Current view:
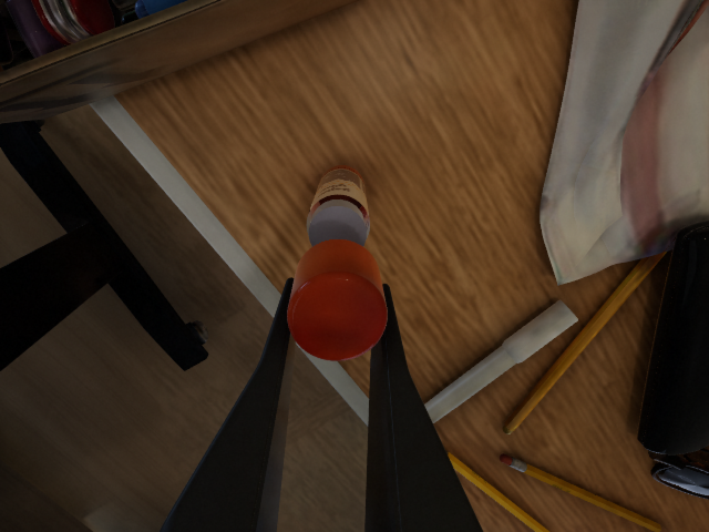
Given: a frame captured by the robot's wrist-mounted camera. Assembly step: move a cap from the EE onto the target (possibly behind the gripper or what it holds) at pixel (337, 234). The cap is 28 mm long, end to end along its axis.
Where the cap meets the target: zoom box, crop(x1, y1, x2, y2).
crop(240, 130, 430, 320)
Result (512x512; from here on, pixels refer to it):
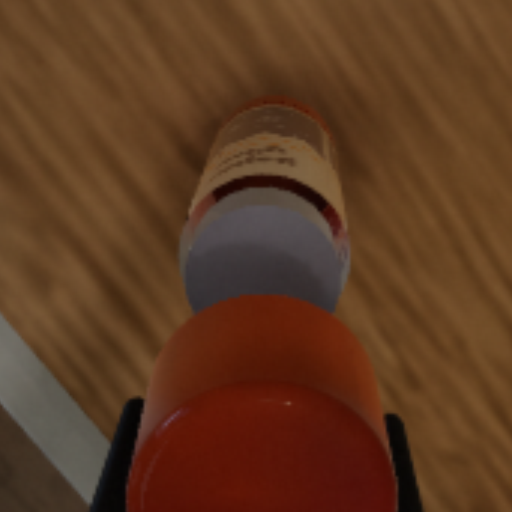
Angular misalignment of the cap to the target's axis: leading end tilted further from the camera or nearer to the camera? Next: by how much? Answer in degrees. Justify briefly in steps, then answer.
Leading end at (263, 401)
20 mm back along its center line: (266, 478)
If it were straight, that would be at (261, 477)
The difference has a component of 0.4 px further from the camera
At about 8.77 px/mm, that's 0.4 / 8.77 = 0.0 mm
Its tail end leans asin(0.0 / 20) = 0° that way
So: 0°
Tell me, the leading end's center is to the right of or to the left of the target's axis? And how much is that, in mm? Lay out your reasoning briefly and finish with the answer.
Leading end at (263, 401), target at (263, 280)
Gap along the axis ≈ 31.6 mm
Pushed straight on, it lands at (264, 314)
Its miss has a component of 2.2 px to the right
Scale that way ≈ 7.14 px/mm
Offset = 2.2 / 7.14 = 0.3 mm
So: 0.3 mm right
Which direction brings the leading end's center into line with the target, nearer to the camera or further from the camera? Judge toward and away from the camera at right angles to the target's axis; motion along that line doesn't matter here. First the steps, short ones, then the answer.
Leading end at (263, 401), target at (263, 280)
Gap along the axis ≈ 31.6 mm
Pushed straight on, it lands at (264, 314)
Its miss has a component of 33.5 px further from the camera
Scale that way ≈ 6.75 px/mm
Offset = 33.5 / 6.75 = 5.0 mm
So: nearer
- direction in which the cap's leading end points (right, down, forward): [-0.05, -0.37, 0.93]
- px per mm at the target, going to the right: 7.2
